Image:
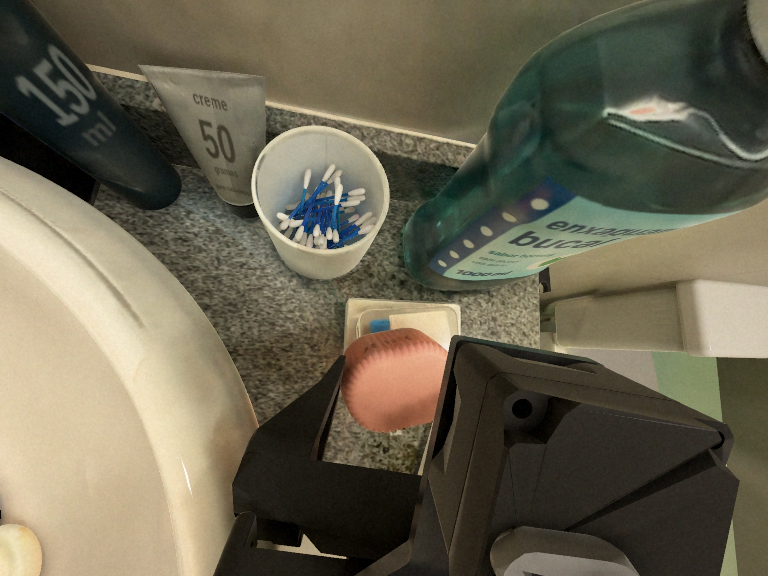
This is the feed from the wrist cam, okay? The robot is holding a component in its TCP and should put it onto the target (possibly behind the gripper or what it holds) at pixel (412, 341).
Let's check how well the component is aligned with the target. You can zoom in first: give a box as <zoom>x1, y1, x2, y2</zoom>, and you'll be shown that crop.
<zoom>230, 200, 510, 480</zoom>
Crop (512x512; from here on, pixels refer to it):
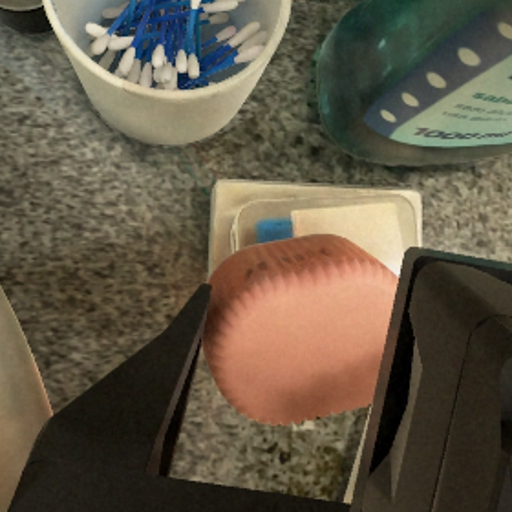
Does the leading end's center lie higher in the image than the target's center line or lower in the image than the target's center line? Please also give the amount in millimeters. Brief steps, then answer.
Leading end at (291, 306), target at (333, 258)
Gap along the axis ≈ 25.0 mm
Pushed straight on, it lands at (278, 300)
Its miss has a component of 41.7 px toward the bottom of the picture
Scale that way ≈ 2.52 px/mm
Offset = 41.7 / 2.52 = 16.5 mm
Final answer: Lower, 16.5 mm
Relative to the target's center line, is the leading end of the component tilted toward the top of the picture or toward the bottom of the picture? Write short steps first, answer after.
Leading end at (291, 306)
30 mm back along its center line: (315, 331)
If it were straight, that would be at (313, 315)
The difference has a component of 16.3 px toward the bottom of the picture
At about 3.41 px/mm, that's 16.3 / 3.41 = 4.8 mm
Its tail end leans asin(4.8 / 30) = 9° that way, so its leading end points toward the top of the picture
Final answer: Up
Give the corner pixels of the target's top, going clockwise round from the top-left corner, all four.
(238, 199), (415, 194), (425, 315), (243, 329)
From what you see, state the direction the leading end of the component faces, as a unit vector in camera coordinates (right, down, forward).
[-0.22, 0.00, 0.98]
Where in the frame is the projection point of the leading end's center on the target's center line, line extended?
(353, 259)
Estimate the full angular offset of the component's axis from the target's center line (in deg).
9°
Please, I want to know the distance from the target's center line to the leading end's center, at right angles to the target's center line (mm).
28.7 mm
